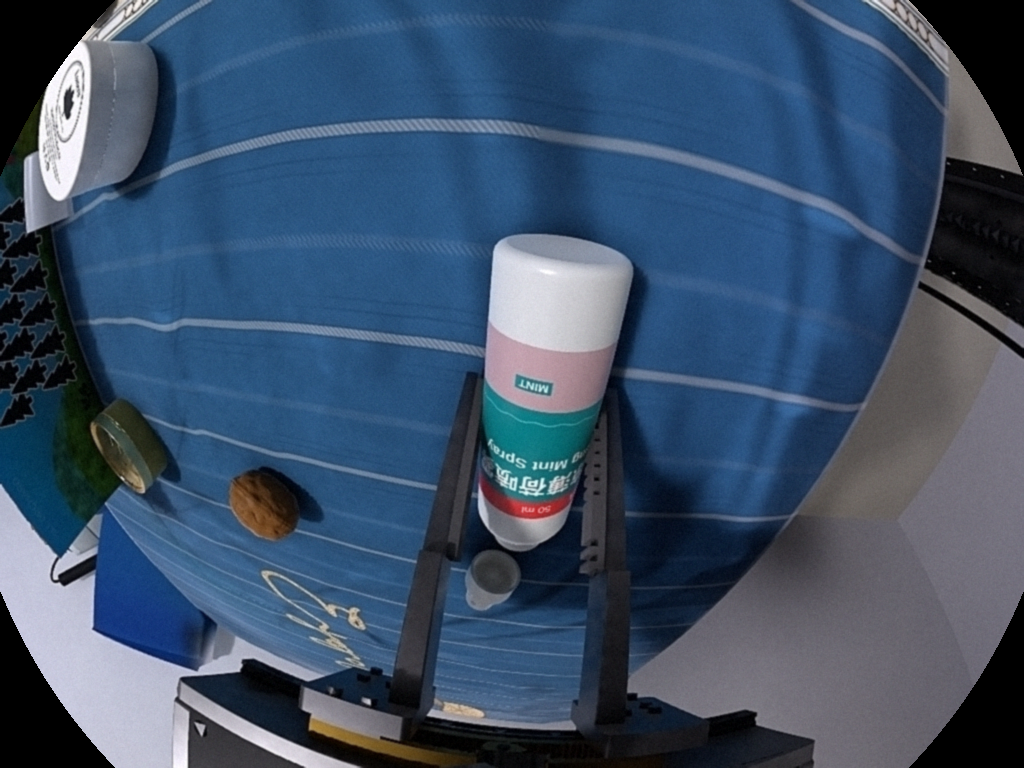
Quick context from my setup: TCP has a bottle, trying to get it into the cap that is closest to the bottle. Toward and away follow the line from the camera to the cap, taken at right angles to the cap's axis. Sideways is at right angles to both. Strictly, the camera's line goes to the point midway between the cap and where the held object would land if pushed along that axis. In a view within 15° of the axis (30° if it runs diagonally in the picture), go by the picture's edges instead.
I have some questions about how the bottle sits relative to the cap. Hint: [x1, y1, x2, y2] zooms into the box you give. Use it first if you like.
[440, 380, 710, 650]
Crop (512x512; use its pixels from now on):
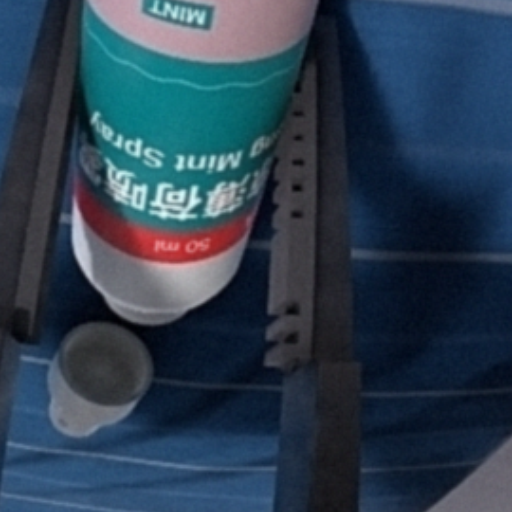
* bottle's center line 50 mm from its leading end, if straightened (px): [237, 124]
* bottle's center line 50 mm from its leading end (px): [179, 116]
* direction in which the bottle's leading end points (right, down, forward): [-0.09, 0.83, 0.55]
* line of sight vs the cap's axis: 31°
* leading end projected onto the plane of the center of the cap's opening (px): [106, 357]
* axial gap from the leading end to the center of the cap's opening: 35.2 mm
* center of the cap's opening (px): [106, 363]
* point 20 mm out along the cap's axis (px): [128, 325]
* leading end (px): [148, 285]
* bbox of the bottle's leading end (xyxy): [101, 248, 196, 324]
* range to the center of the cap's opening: 18.7 cm
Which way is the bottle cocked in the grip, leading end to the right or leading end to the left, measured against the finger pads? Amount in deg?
0°
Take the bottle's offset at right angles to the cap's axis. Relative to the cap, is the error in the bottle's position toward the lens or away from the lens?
Away from the lens
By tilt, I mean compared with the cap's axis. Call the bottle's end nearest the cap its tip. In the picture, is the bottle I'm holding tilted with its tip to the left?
No
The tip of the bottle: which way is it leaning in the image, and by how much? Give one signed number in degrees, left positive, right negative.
-11°
